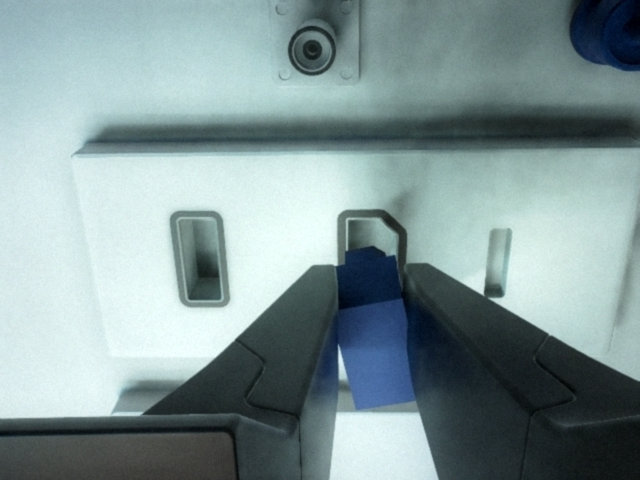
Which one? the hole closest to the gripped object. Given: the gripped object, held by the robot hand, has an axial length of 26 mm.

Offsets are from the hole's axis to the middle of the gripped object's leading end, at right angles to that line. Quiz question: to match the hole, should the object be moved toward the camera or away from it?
Toward it
